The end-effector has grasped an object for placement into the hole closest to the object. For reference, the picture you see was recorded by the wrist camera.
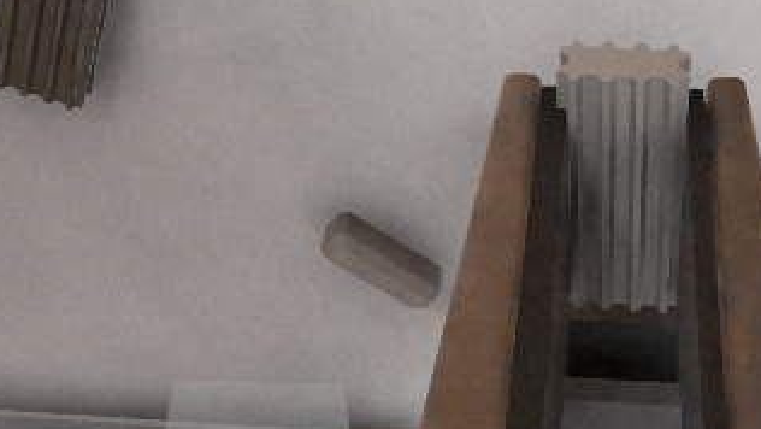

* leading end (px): (620, 289)
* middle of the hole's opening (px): (621, 350)
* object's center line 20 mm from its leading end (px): (622, 172)
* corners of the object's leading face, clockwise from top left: (567, 265), (678, 272), (676, 313), (561, 307)
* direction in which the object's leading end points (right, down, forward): [0.00, 0.74, 0.67]
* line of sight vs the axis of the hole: 44°
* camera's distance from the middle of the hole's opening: 16.8 cm
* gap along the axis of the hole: 7 mm
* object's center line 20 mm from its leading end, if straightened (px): (620, 163)
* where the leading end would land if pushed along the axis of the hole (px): (620, 330)

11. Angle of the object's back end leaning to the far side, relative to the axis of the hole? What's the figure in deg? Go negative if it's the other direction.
-4

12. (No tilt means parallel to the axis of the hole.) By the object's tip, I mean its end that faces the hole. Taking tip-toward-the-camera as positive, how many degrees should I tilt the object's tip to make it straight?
4 degrees

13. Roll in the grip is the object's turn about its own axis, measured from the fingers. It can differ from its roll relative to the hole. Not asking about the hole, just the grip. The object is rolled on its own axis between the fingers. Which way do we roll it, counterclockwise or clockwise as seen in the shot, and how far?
Counterclockwise, 3°

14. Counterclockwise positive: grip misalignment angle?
-3°

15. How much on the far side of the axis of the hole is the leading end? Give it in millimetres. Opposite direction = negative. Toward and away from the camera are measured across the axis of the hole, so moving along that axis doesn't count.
3

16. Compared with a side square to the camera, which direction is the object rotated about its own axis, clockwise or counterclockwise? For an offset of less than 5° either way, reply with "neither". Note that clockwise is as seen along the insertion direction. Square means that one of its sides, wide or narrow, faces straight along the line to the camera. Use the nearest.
neither
